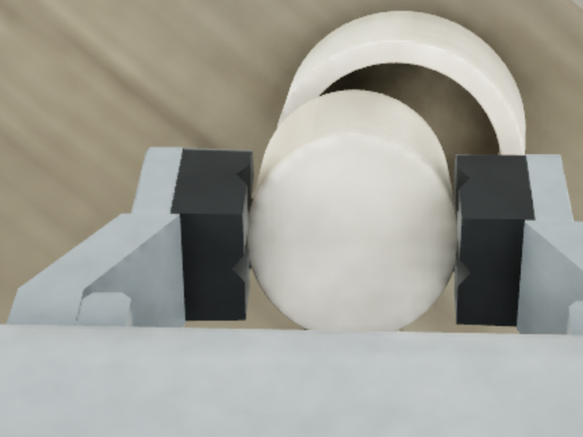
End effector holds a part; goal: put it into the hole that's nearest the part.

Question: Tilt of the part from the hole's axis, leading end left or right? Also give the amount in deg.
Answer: left, 4 deg
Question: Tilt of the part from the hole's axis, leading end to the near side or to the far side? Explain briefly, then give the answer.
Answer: If it were straight, the part would be seen about 26° from end-on
It's seen about 16° from end-on
Its back end leans 26 - 16 = 10° to the near side, so its leading end points to the far side
Final answer: far side
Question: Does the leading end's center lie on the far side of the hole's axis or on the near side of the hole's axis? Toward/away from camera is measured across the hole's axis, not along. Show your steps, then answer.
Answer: Leading end at (354, 180), hole at (397, 160)
Gap along the axis ≈ 7.2 mm
Pushed straight in, it lands at (359, 161)
Its miss has a component of 9.3 px to the far side
Scale that way ≈ 5.72 px/mm
Offset = 9.3 / 5.72 = 1.6 mm
Final answer: far side
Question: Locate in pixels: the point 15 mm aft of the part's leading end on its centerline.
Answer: (353, 209)
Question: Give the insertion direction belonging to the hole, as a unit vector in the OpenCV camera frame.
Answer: [0.10, -0.28, 0.95]
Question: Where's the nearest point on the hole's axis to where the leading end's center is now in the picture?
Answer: (394, 179)
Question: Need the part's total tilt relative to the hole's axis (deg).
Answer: 12 deg
